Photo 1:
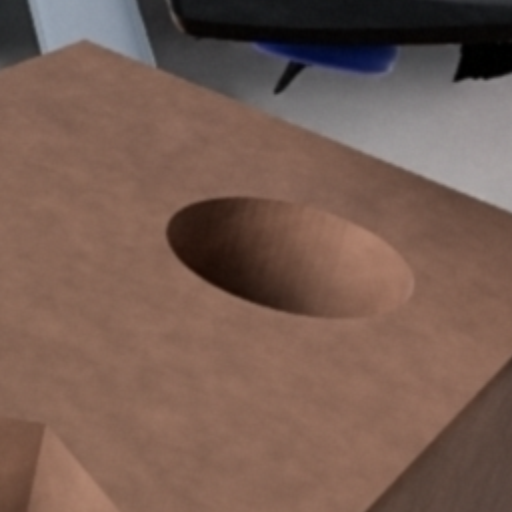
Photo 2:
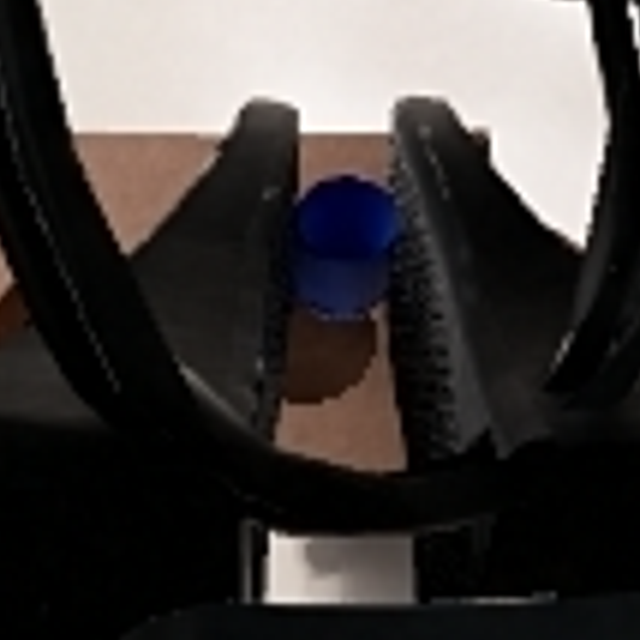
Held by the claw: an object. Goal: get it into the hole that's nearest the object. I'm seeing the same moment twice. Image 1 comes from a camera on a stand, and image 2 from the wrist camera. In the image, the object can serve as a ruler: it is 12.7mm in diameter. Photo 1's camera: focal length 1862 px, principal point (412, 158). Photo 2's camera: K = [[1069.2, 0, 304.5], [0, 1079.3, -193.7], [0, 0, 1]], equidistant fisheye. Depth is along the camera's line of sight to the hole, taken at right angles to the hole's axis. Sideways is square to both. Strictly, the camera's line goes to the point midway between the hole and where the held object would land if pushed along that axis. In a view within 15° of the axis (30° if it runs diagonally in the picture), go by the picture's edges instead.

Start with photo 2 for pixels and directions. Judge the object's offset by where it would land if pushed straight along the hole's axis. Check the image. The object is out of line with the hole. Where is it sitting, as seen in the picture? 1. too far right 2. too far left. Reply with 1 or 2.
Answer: 1
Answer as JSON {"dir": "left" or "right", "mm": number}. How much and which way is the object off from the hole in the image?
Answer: {"dir": "right", "mm": 7.1}
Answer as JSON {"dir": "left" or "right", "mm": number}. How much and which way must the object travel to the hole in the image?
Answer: {"dir": "left", "mm": 7.1}
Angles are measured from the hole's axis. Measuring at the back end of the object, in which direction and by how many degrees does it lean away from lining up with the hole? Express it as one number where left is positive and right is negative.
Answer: -15°
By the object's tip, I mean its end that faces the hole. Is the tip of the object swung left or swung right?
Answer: It's swung left.
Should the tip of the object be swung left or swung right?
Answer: It should be swung right.
